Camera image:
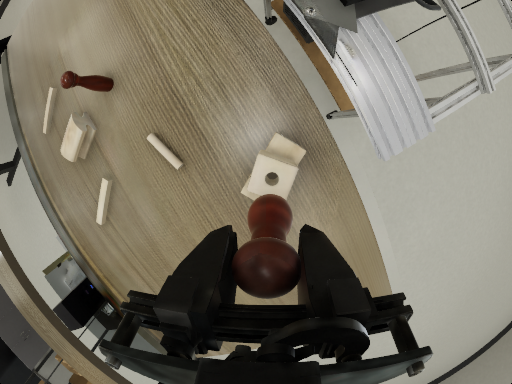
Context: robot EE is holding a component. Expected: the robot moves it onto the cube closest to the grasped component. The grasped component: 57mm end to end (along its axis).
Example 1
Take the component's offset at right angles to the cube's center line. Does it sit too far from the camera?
Yes.
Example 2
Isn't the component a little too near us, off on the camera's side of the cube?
No
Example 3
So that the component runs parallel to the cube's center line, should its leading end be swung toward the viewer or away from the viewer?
Away
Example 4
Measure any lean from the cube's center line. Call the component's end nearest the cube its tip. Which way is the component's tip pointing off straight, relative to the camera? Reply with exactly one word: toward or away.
toward
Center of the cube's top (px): (271, 179)
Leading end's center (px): (270, 212)
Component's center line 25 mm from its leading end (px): (268, 237)
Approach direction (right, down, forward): [0.09, -0.30, 0.95]
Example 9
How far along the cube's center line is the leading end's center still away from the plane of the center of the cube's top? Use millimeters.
Hard to tell from nearly end-on: probably 26 to 43 mm. A look from the side would help.
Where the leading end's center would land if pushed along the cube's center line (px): (271, 194)
